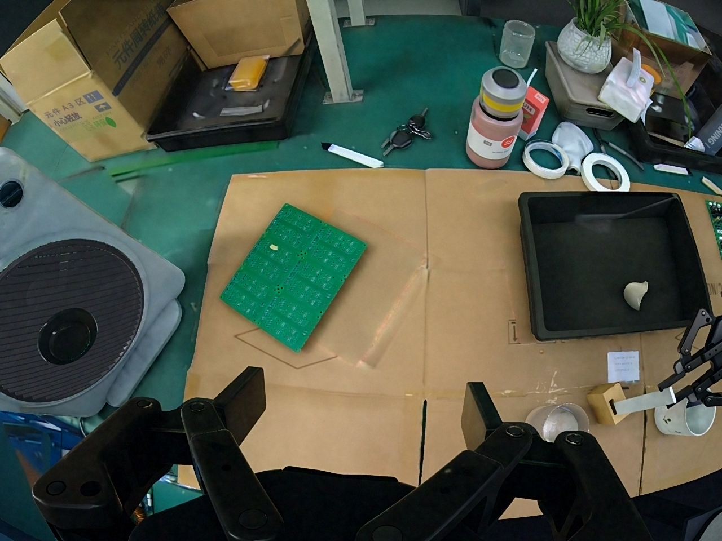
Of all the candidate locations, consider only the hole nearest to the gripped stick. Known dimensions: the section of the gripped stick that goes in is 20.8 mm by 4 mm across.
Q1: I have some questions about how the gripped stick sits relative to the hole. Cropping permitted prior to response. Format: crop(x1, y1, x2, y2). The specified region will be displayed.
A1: crop(570, 380, 670, 480)
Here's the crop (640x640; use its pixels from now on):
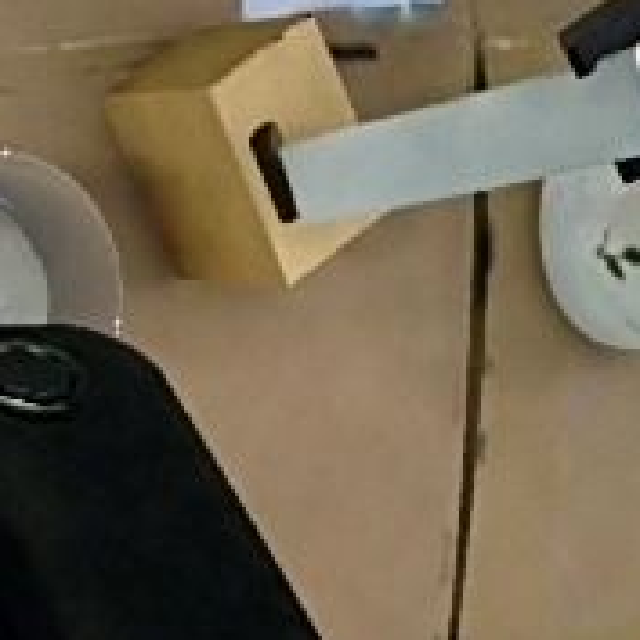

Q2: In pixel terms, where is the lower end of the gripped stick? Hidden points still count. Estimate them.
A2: x=296, y=184

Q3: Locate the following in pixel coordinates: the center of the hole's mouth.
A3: x=278, y=172

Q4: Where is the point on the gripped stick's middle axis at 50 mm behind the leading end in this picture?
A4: x=398, y=159

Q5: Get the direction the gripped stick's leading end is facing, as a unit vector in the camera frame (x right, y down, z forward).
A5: [0.19, 0.44, 0.88]

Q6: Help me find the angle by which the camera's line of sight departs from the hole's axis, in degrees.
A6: 33°

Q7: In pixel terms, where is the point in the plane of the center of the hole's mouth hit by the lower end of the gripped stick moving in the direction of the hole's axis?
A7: x=287, y=184

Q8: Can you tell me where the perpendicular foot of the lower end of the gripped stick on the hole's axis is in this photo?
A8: x=287, y=172

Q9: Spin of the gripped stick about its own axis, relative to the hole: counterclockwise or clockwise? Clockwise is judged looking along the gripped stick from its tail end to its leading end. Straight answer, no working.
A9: Clockwise

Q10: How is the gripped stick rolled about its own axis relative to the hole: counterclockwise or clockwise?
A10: Clockwise

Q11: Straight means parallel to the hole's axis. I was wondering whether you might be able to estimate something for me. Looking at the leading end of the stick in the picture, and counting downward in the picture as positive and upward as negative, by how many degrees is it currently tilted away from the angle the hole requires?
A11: +6°

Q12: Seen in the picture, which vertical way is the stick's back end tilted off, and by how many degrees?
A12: Up, 6°

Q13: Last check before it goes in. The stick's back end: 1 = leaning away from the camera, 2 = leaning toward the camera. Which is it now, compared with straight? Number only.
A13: 2

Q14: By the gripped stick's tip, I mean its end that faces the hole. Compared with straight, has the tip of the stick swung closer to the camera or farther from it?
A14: farther

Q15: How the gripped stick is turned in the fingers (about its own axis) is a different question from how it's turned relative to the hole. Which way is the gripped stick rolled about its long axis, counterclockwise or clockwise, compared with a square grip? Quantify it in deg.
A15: Clockwise, 10°

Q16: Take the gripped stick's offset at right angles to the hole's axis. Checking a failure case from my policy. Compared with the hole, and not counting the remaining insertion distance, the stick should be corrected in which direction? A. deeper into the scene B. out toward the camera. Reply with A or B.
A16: B

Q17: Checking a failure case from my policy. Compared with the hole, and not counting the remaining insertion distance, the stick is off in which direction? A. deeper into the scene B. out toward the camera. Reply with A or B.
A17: A
